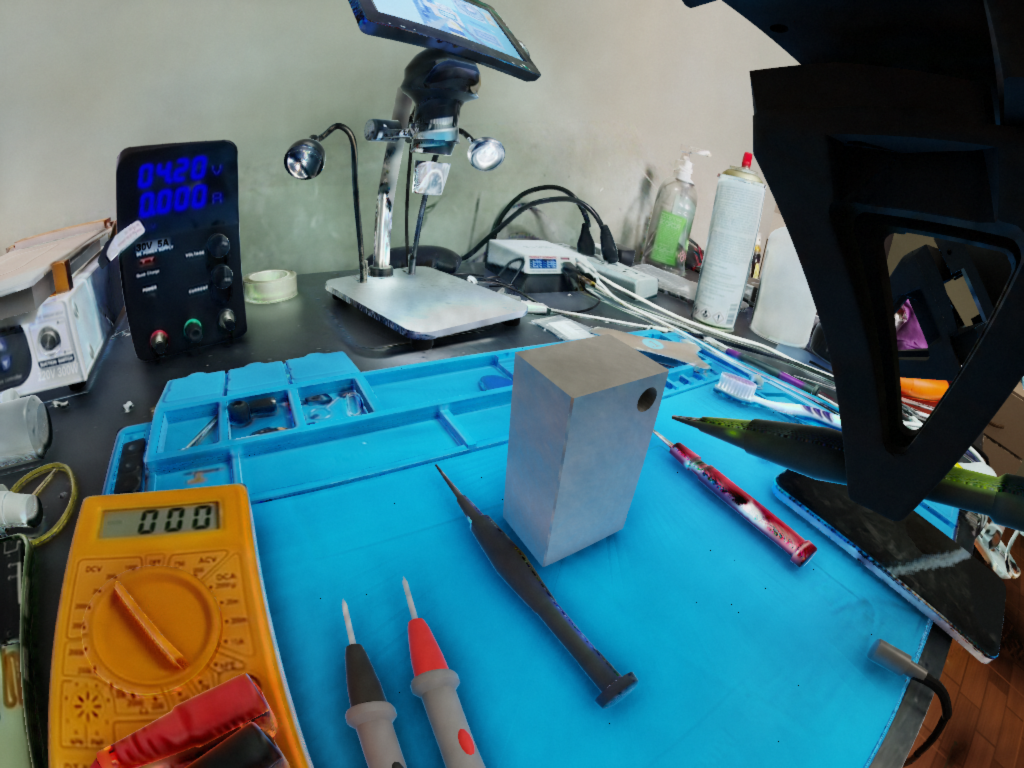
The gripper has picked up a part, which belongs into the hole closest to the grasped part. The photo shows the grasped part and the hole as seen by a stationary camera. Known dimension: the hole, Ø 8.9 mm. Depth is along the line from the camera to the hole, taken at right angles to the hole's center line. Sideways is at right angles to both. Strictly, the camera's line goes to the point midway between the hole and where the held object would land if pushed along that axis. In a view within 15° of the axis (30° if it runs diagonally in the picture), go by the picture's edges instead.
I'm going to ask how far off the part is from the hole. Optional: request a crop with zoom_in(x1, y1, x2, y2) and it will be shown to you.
zoom_in(620, 380, 800, 560)
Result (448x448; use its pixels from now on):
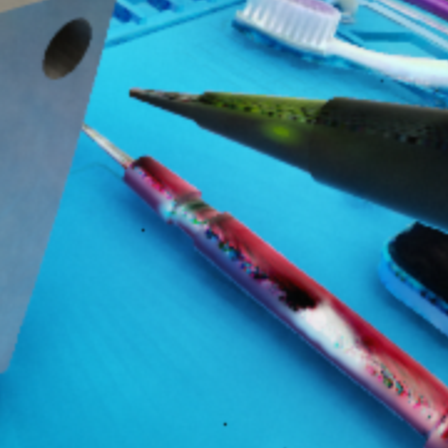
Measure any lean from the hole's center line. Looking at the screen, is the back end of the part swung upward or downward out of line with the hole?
upward
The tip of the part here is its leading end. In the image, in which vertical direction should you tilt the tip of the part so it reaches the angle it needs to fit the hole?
Up
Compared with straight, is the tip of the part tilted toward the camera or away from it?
The tip is tilted 11° away from the camera.
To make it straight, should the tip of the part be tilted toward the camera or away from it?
The tip should be tilted 11° toward the camera.
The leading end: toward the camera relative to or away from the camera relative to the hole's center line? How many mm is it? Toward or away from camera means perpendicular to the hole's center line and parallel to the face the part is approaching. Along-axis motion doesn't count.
Toward, 0.5 mm
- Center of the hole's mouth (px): (67, 49)
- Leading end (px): (131, 92)
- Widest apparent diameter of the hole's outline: 69 px
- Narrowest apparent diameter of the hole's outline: 36 px
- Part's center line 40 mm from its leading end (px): (427, 165)
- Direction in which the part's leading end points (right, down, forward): [-0.52, -0.14, 0.85]
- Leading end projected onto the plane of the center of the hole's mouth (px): (66, 46)
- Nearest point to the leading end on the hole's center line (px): (132, 94)
